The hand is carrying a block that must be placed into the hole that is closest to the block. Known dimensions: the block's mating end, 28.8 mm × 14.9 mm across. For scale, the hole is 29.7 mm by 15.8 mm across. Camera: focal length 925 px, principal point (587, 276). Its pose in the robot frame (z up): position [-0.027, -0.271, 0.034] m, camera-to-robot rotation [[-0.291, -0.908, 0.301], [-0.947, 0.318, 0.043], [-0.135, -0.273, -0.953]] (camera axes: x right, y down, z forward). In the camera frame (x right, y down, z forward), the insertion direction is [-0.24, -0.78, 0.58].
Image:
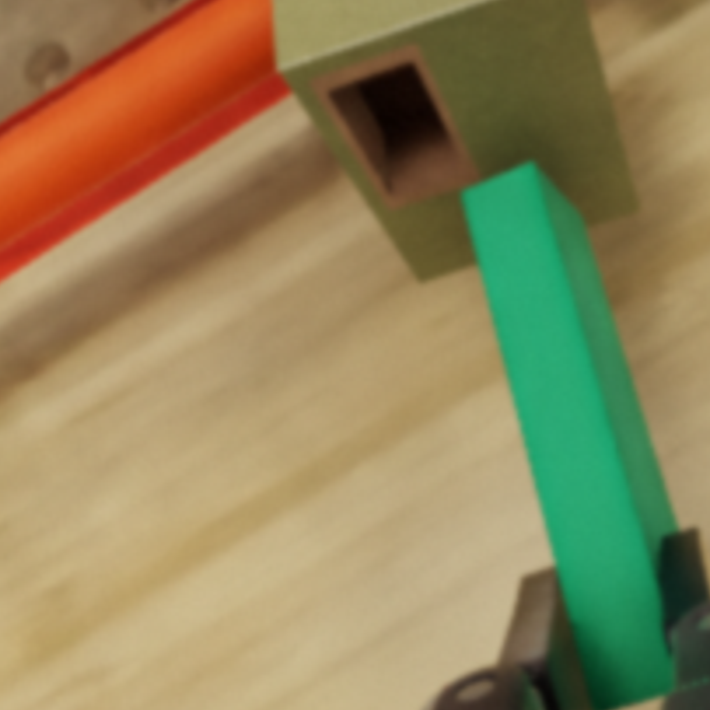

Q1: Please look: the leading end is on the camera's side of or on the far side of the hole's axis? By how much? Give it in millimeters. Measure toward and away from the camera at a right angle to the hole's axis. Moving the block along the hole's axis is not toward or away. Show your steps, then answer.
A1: Leading end at (524, 203), hole at (401, 134)
Gap along the axis ≈ 8.2 mm
Pushed straight in, it lands at (516, 173)
Its miss has a component of 61.0 px away from the camera
Scale that way ≈ 3.73 px/mm
Offset = 61.0 / 3.73 = 16.4 mm
Answer: 16.4 mm to the far side
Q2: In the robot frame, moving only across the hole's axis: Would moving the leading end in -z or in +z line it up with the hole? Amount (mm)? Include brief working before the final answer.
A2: Move right ≈ -19.5 mm, along [-0.06, -0.98, -0.17]
Move away from the camera ≈ -16.3 mm, along [-0.30, 0.18, -0.94]
z: -19.5 × -0.17 + -16.3 × -0.94 = 18.6 mm
Answer: 18.6 mm +z
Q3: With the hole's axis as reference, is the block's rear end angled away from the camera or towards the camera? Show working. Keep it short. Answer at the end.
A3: If it were straight, the block would be seen about 49° from end-on
It's seen about 63° from end-on
Its rear end leans 63 - 49 = 14° away from the camera, so its leading end points towards the camera
Answer: Away
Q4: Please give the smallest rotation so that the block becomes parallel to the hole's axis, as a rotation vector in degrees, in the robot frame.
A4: [0, 14, 1]
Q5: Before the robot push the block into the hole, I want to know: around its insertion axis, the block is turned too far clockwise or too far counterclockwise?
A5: Too far counterclockwise
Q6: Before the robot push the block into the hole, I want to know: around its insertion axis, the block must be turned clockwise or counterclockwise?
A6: Clockwise
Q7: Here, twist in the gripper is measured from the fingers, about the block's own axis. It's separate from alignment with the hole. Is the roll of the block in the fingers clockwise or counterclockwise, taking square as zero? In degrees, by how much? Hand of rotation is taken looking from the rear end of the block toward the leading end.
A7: 9° counterclockwise
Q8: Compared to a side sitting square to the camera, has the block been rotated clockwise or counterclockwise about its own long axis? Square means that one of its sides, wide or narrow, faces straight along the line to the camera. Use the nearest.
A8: Counterclockwise
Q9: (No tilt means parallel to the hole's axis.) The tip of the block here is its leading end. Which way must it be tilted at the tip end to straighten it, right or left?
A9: right
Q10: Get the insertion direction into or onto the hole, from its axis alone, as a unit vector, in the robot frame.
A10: [0.95, 0.00, -0.31]
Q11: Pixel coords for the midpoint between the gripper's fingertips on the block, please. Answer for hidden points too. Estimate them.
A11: (629, 612)
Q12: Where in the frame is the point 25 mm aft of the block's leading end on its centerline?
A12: (557, 321)
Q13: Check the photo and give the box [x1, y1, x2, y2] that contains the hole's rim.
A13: [325, 61, 468, 198]
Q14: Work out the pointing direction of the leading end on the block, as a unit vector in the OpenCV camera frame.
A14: [-0.27, -0.89, 0.37]
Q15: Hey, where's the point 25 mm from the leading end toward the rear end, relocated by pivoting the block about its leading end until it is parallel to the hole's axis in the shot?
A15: (551, 306)
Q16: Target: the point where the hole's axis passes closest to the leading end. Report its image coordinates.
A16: (407, 166)
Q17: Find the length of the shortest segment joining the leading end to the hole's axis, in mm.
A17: 25.5
